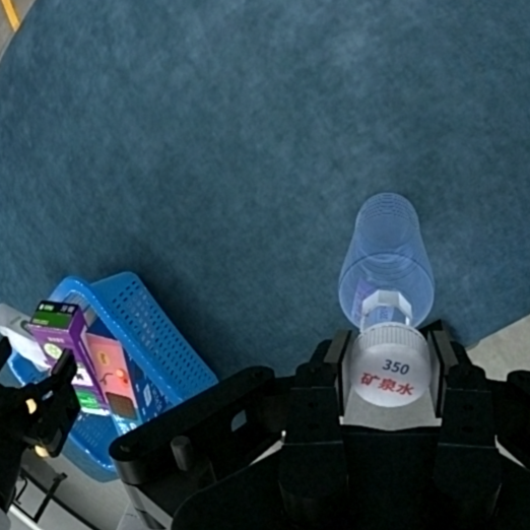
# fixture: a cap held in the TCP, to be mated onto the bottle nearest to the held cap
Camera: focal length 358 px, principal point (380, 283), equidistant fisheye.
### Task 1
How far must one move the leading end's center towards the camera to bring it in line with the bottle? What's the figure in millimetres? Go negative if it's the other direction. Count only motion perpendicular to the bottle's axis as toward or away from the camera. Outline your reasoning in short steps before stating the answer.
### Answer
Leading end at (390, 354), bottle at (385, 325)
Gap along the axis ≈ 29.8 mm
Pushed straight on, it lands at (390, 316)
Its miss has a component of 8.6 px nearer to the camera
Scale that way ≈ 1.65 px/mm
Offset = 8.6 / 1.65 = 5.2 mm
=> -5.2
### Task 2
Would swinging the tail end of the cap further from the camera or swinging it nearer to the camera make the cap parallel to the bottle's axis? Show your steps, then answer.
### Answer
If it were straight, the cap would be seen about 39° from end-on
It's seen about 36° from end-on
Its tail end leans 39 - 36 = 3° nearer to the camera, so its leading end points further from the camera
=> Further
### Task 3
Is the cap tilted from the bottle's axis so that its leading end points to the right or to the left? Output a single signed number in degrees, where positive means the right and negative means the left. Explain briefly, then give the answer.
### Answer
Leading end at (390, 354)
10 mm back along its center line: (390, 368)
If it were straight, that would be at (390, 369)
The difference has a component of 0.1 px to the left
At about 2.46 px/mm, that's 0.1 / 2.46 = 0.0 mm
Its tail end leans asin(0.0 / 10) = 0° that way
=> 0
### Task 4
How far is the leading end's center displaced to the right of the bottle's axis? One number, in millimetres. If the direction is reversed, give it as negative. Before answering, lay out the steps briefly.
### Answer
Leading end at (390, 354), bottle at (385, 325)
Gap along the axis ≈ 29.8 mm
Pushed straight on, it lands at (390, 316)
Its miss has a component of 4.7 px to the right
Scale that way ≈ 1.99 px/mm
Offset = 4.7 / 1.99 = 2.4 mm
=> 2.4
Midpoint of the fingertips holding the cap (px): (390, 356)
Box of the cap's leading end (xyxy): [352, 321, 428, 383]
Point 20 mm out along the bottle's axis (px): (385, 349)
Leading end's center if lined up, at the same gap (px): (385, 363)
